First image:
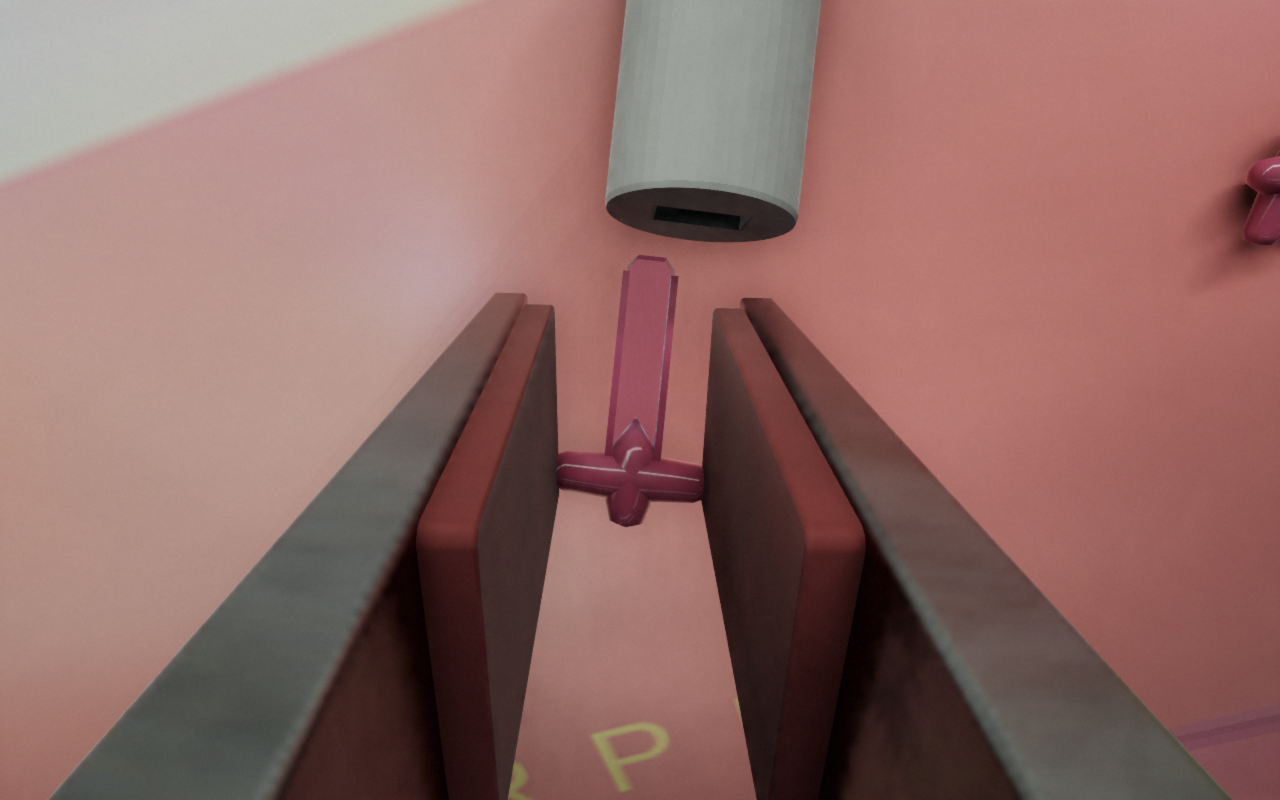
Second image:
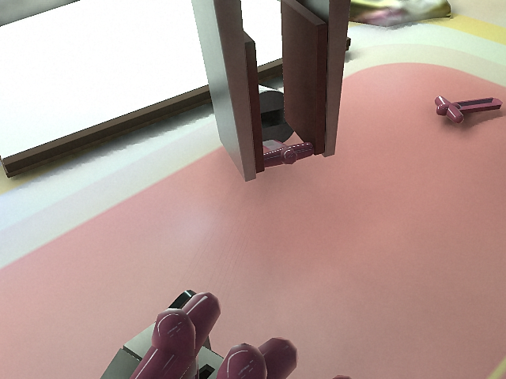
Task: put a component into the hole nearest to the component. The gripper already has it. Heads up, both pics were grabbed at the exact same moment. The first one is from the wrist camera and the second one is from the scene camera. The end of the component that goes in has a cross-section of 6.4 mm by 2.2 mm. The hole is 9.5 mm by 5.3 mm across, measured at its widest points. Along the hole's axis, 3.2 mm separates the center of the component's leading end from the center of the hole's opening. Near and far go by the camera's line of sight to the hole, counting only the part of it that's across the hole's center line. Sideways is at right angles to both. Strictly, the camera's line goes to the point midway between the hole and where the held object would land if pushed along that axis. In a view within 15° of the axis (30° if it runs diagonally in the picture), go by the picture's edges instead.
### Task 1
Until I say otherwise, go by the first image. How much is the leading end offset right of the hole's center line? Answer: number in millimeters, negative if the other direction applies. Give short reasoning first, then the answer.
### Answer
Leading end at (652, 258), hole at (699, 218)
Gap along the axis ≈ 3.2 mm
Pushed straight in, it lands at (654, 231)
Its miss has a component of 43.1 px left
Scale that way ≈ 9.0 px/mm
Offset = 43.1 / 9.0 = 4.8 mm
=> -4.8

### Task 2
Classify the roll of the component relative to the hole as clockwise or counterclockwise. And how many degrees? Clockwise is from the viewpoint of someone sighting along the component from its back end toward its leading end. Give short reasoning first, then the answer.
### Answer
Across its leading end, its midline runs from (628, 255) to (675, 260)
Matched to the hole, that would run from (628, 255) to (675, 261)
So it's rolled about 2° counterclockwise
=> counterclockwise, 2°

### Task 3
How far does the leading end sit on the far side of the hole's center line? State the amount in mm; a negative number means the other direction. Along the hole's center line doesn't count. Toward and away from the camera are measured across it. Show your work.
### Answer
The first image: leading end at (652, 258), hole at (699, 218)
The second image: leading end at (266, 143), hole at (271, 118)
Let g be the gap along the axis, d the offset away from the first image's camera, and s the offset to the right in the first image
s ≈ -4.8 mm
In the first image it looks 5.0 mm out along the axis: 0.96 g + 0.26 d + 0.01 s = 5.0
In the second image it looks 8.7 mm across the axis (down is positive): 0.73 d - 0.68 s = 8.7
Solving: g = 3.2 mm, d = 7.4 mm
=> 7.4

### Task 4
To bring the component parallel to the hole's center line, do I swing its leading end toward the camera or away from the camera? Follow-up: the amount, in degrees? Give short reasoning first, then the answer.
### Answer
If it were straight, the component would be seen about 78° from end-on
It's seen about 76° from end-on
Its back end leans 78 - 76 = 2° toward the camera, so its leading end points away from the camera
=> toward, 2°

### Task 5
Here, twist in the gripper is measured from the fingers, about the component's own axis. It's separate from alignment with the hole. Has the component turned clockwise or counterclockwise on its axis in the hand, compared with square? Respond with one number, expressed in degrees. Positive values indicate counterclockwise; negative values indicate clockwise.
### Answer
-1
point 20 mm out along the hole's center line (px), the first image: (679, 406)
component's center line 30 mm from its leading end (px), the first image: (626, 516)
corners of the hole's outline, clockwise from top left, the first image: (657, 205), (749, 217), (738, 230), (652, 219)
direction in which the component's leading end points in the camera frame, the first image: [0.10, -0.99, 0.04]
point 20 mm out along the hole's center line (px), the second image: (286, 126)
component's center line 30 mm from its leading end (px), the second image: (290, 157)
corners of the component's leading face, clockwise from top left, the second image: (257, 143), (272, 139), (274, 144), (259, 148)
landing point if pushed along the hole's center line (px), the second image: (263, 142)
